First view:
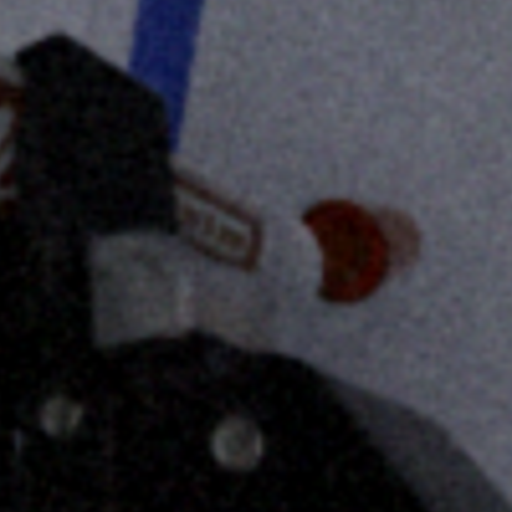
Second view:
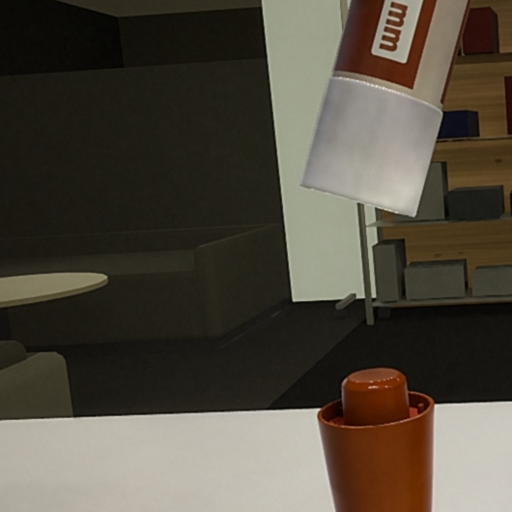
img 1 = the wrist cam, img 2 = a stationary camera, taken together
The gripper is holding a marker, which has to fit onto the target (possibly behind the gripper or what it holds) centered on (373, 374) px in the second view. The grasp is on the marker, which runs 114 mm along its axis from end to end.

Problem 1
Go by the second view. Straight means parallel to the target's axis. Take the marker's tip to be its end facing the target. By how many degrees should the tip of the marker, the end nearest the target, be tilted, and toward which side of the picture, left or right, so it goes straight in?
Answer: 20° to the right
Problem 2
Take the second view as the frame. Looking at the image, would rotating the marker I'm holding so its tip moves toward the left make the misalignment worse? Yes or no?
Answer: Yes
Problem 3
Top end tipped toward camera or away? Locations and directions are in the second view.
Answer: away
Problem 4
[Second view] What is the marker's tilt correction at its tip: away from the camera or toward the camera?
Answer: The tip needs 3° away from the camera.
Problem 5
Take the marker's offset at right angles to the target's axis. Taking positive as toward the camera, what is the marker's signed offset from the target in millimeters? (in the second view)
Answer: +4.2 mm
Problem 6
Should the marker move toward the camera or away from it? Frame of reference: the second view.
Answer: away
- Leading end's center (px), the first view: (271, 271)
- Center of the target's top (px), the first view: (324, 254)
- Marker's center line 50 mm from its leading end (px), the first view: (71, 172)
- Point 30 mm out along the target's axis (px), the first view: (241, 271)
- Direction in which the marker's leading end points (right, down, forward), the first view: [0.63, 0.38, 0.68]
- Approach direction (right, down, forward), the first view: [0.61, 0.05, 0.79]
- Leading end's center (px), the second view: (357, 202)
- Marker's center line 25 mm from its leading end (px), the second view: (400, 42)
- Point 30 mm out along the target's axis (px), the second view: (357, 188)
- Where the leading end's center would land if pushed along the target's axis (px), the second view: (372, 381)
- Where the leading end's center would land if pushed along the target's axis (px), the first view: (346, 255)
